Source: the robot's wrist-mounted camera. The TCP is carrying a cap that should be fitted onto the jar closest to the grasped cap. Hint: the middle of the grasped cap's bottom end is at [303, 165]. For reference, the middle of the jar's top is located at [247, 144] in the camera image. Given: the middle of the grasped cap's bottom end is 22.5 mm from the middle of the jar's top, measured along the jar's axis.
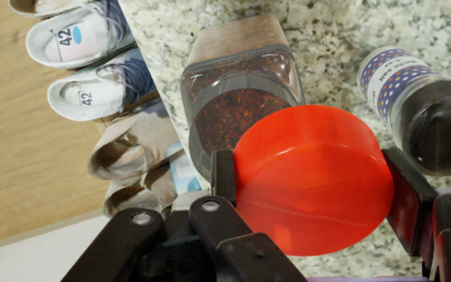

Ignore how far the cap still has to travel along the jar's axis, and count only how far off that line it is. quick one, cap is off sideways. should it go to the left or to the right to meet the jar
to the left
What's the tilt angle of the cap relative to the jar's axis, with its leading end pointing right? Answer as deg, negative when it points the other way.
0
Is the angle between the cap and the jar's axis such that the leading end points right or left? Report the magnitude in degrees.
0°
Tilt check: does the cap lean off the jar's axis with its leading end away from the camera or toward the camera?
Toward
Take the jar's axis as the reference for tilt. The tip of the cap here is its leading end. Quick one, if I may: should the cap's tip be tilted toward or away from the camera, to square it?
Away
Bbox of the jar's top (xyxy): [187, 88, 306, 195]
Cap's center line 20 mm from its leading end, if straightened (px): [311, 193]
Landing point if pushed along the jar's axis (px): [296, 140]
